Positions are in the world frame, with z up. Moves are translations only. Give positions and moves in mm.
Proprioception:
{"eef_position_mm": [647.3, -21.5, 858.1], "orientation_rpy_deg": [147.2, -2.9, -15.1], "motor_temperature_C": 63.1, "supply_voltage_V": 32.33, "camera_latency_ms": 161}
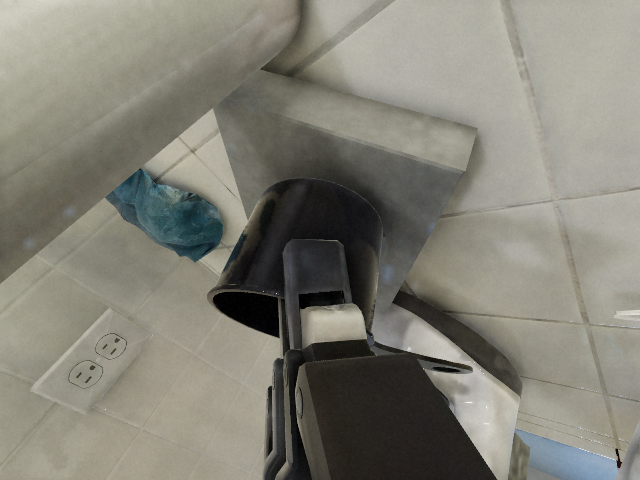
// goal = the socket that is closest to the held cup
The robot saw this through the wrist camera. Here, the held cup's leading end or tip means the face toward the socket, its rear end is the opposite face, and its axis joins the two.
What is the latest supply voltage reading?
32.33 V
